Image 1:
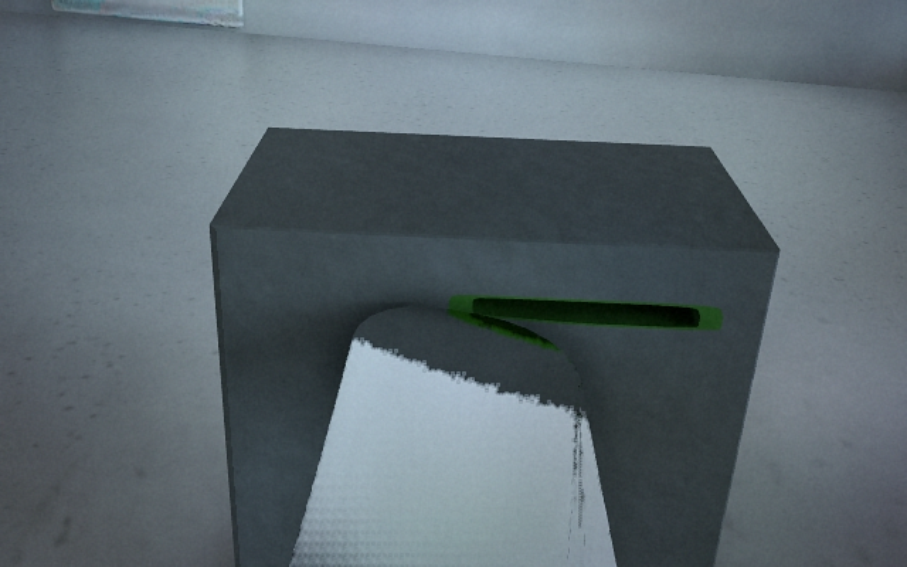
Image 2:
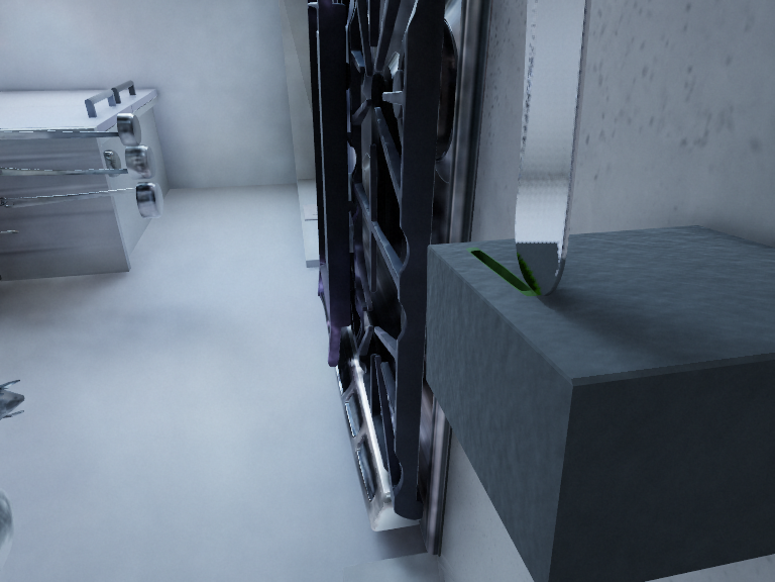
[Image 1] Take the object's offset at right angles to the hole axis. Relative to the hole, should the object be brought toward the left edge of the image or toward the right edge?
It should be brought toward the right edge.
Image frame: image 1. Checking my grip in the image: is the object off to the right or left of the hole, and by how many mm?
Left, 15.4 mm
